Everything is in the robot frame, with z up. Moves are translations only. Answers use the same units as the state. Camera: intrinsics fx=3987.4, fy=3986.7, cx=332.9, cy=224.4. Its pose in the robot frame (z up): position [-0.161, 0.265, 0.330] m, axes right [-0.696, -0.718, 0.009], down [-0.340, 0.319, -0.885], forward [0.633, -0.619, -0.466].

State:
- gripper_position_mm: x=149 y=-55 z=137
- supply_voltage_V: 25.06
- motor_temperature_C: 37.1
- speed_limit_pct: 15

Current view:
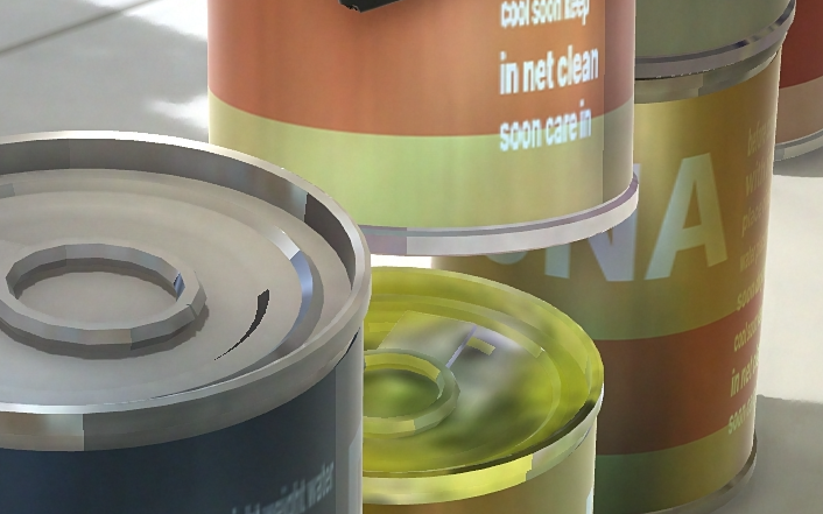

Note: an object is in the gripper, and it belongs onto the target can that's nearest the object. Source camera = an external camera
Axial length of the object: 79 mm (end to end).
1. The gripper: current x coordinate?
149 mm
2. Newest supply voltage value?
25.06 V
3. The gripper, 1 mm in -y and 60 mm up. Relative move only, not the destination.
x=0 y=-1 z=60
